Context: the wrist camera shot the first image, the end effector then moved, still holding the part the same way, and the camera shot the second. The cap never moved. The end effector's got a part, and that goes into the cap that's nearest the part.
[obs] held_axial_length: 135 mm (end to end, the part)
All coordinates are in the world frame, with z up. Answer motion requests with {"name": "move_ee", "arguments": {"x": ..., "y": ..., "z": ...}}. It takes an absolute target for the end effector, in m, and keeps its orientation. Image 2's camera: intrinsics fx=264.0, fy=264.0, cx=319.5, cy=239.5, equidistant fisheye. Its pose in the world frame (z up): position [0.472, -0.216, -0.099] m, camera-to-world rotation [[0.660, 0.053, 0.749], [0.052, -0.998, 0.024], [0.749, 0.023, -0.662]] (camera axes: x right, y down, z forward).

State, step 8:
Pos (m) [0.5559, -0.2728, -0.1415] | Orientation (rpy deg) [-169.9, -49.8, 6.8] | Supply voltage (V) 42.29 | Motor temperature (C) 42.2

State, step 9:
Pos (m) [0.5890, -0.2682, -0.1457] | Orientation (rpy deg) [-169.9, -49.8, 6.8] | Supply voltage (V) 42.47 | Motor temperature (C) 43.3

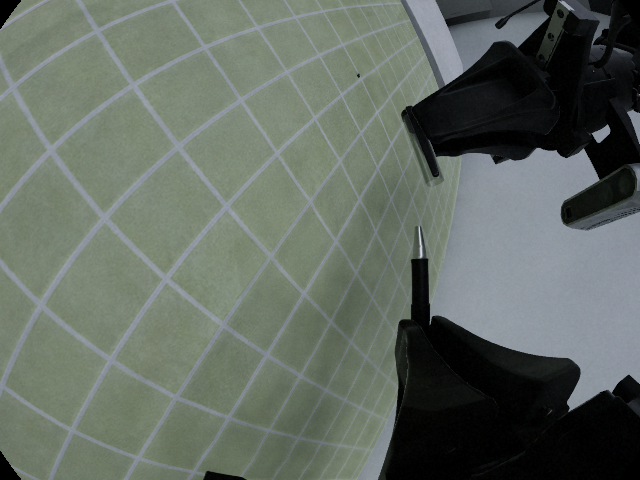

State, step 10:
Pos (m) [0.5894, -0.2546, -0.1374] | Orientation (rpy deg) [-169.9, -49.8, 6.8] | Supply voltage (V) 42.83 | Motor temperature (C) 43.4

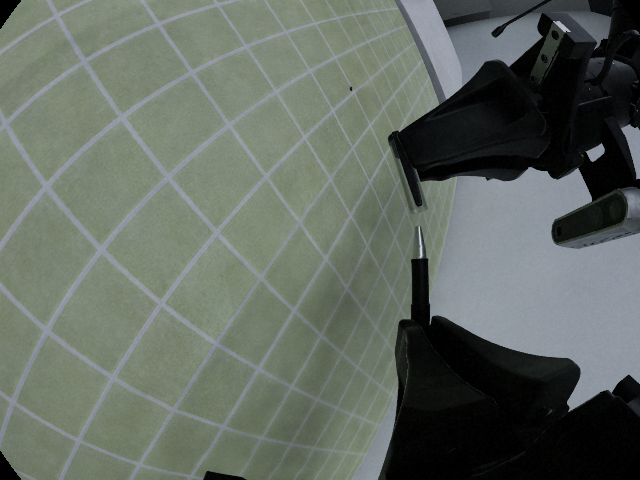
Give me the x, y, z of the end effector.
[0.5894, -0.2546, -0.1374]
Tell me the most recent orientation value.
[-169.9, -49.8, 6.8]
